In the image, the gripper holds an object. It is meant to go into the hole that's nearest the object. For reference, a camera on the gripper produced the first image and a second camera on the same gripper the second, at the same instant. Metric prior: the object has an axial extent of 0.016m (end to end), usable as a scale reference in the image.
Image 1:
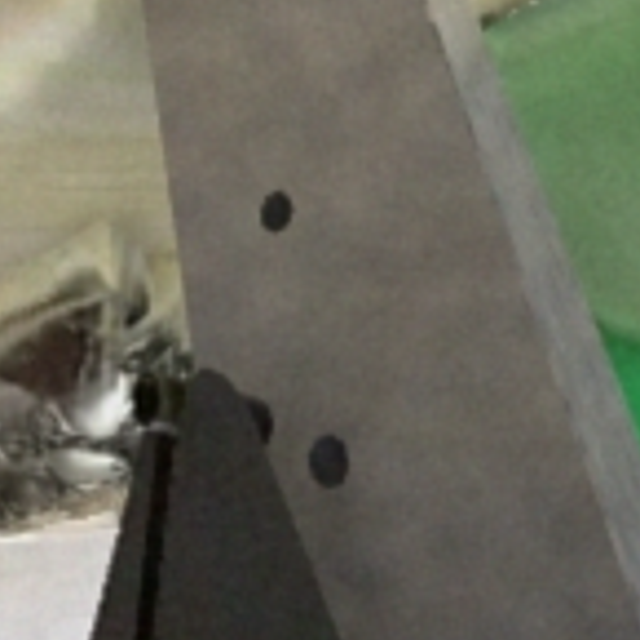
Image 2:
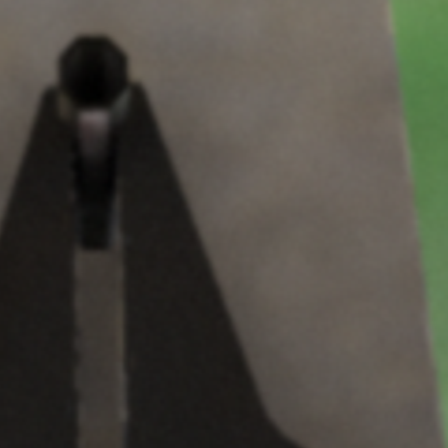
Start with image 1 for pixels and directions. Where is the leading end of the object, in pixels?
(257, 423)
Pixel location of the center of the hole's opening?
(328, 461)
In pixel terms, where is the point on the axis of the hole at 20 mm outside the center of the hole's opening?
(240, 414)
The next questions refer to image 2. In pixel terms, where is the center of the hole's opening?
(45, 342)
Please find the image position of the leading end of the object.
(94, 213)
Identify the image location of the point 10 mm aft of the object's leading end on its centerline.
(93, 130)
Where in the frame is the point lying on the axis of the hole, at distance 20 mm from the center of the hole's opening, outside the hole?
(103, 183)
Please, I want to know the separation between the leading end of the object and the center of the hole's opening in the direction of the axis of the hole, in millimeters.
16.6
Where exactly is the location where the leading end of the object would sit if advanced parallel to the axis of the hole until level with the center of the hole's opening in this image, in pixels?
(46, 343)
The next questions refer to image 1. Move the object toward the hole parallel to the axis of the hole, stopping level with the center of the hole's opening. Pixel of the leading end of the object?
(329, 461)
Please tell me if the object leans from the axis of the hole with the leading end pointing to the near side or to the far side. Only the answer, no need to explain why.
Near side
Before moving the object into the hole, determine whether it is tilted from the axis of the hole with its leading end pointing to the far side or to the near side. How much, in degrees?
7° to the near side
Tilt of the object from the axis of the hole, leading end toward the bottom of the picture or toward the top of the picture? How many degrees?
10° up
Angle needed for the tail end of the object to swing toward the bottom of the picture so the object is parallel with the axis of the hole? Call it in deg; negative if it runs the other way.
-10
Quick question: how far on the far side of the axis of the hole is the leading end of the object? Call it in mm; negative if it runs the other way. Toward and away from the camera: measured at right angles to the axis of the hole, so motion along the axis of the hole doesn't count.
-0.1
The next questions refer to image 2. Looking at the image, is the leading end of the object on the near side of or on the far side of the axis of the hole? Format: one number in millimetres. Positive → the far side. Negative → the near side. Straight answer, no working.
0.0
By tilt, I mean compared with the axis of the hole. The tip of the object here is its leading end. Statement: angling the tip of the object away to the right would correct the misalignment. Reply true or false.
false
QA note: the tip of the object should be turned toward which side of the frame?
Left
